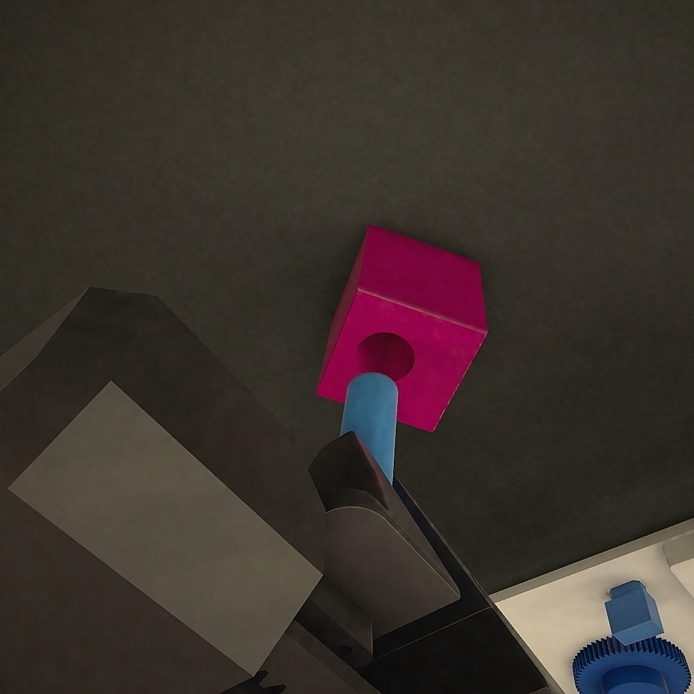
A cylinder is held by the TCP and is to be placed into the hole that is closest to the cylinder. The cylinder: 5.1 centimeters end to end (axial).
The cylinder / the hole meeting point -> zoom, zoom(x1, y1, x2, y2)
zoom(280, 260, 490, 470)
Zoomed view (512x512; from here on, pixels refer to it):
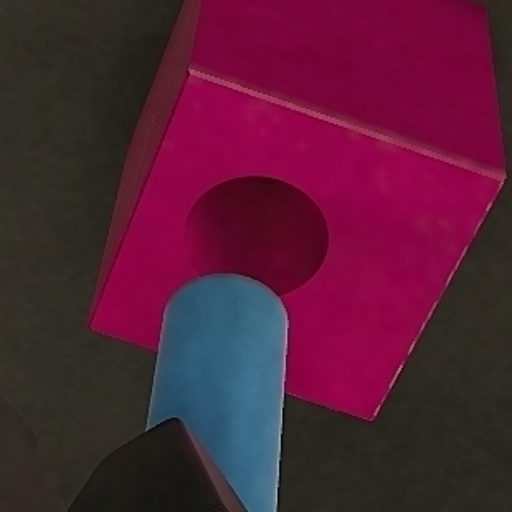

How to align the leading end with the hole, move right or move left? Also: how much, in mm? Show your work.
Leading end at (226, 320), hole at (255, 238)
Gap along the axis ≈ 22.5 mm
Pushed straight in, it lands at (238, 221)
Its miss has a component of 19.4 px left
Scale that way ≈ 7.12 px/mm
Offset = 19.4 / 7.12 = 2.7 mm
=> right, 2.7 mm

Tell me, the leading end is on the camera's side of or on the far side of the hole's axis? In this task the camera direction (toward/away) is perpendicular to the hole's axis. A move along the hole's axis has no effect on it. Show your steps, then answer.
Leading end at (226, 320), hole at (255, 238)
Gap along the axis ≈ 22.5 mm
Pushed straight in, it lands at (238, 221)
Its miss has a component of 15.1 px towards the camera
Scale that way ≈ 5.85 px/mm
Offset = 15.1 / 5.85 = 2.6 mm
=> camera's side

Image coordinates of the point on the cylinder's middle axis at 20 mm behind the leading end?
(214, 426)

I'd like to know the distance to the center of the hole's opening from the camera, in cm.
23.3 cm

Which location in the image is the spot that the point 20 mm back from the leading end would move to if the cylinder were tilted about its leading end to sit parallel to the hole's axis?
(214, 423)
